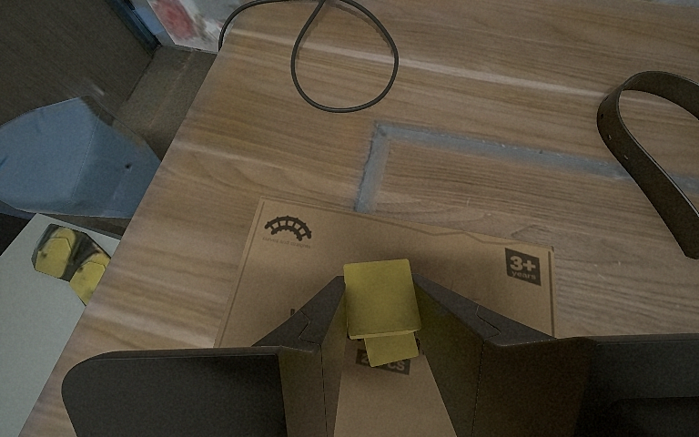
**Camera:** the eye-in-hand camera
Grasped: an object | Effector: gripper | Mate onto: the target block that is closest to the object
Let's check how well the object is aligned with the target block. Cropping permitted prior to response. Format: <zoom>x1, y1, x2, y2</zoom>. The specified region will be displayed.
<zoom>230, 160, 460, 390</zoom>
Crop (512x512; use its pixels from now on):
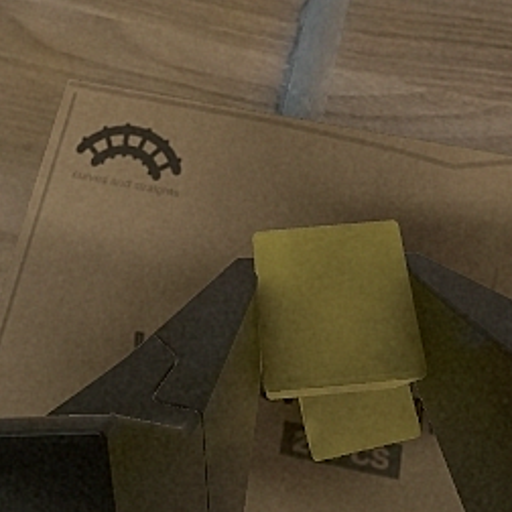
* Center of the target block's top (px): [354, 389]
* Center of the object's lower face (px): [324, 324]
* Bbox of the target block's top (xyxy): [288, 320, 424, 463]
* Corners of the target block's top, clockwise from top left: [288, 343], [393, 320], [424, 437], [313, 463]
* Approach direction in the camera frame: [0.01, 0.30, 0.95]
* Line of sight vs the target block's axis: 10 deg
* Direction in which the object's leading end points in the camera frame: [0.02, 0.47, 0.88]
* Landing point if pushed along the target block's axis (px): [315, 322]
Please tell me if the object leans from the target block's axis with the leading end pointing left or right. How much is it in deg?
0 deg
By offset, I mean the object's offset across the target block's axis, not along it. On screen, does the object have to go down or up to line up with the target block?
Down
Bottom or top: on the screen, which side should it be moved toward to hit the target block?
bottom
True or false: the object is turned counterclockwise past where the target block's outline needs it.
False
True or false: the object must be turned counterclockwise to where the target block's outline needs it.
True
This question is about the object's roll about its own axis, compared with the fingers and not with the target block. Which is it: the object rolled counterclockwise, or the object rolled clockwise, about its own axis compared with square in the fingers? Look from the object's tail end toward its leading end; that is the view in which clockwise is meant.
Counterclockwise
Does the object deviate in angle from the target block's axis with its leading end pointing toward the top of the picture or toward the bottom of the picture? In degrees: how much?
Down, 10 deg
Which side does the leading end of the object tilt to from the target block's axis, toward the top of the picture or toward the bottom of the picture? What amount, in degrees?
Down, 10 deg
